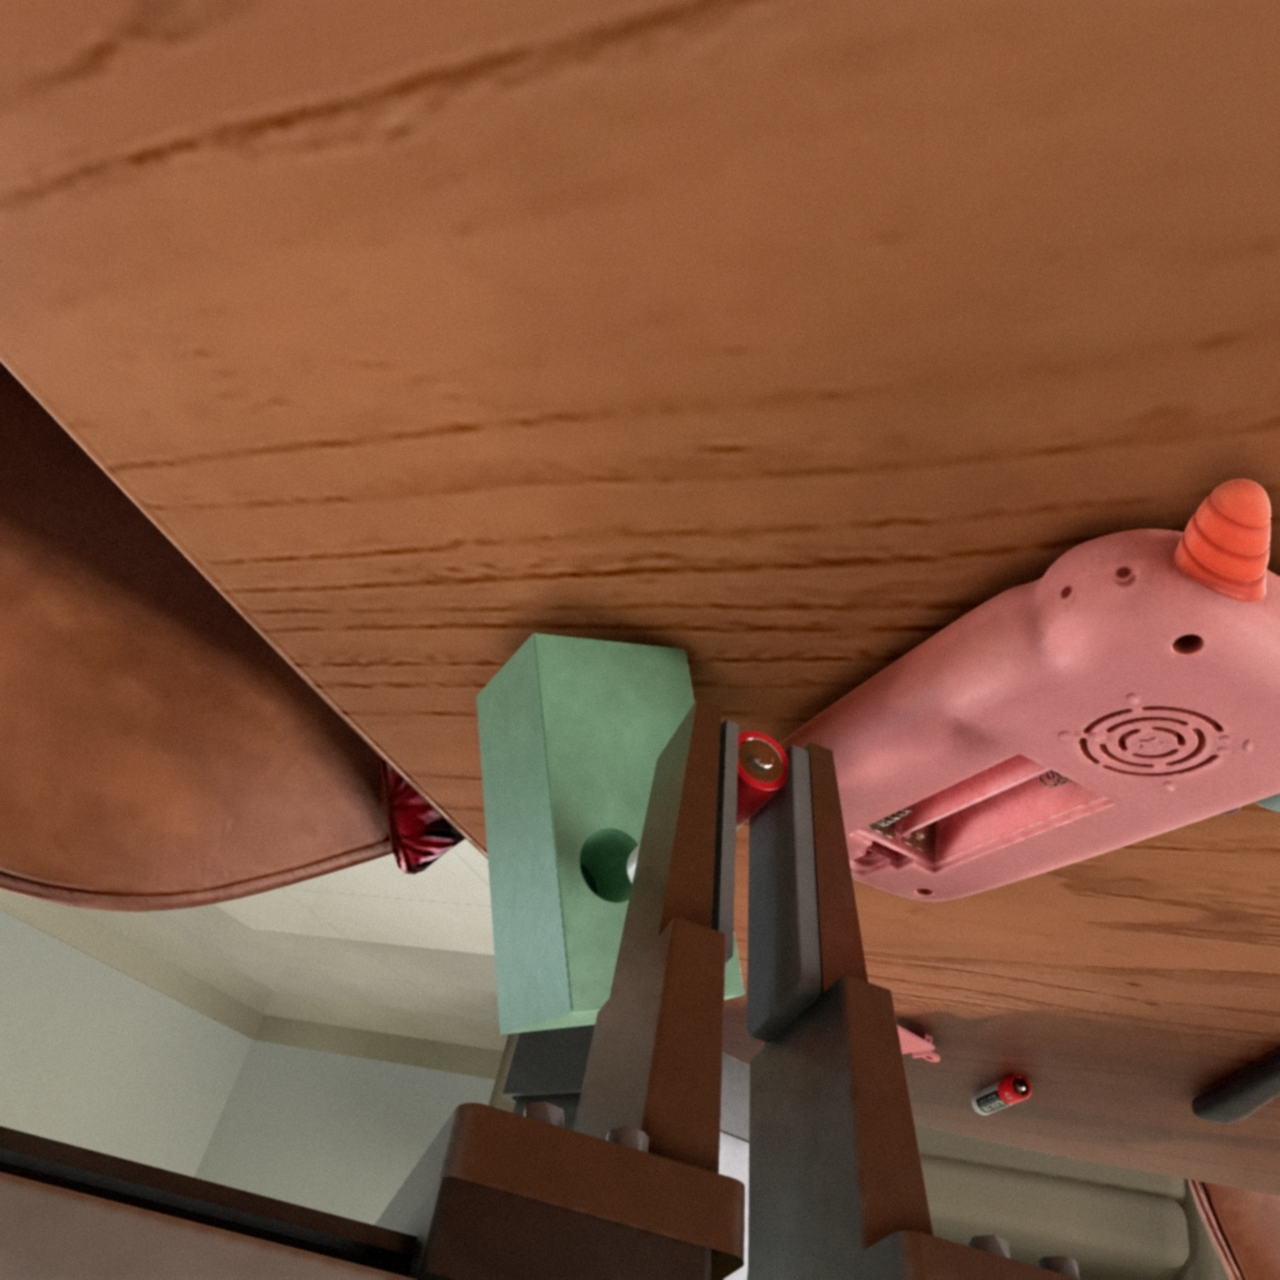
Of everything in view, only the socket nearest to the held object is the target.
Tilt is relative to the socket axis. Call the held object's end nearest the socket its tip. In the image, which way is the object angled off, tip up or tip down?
Tip down
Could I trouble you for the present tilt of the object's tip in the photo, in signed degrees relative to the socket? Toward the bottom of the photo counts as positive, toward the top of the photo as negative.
+10°
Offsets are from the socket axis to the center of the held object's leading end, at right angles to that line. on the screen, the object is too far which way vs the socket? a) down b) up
a
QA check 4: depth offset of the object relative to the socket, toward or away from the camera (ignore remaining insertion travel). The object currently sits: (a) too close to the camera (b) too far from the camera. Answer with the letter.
a
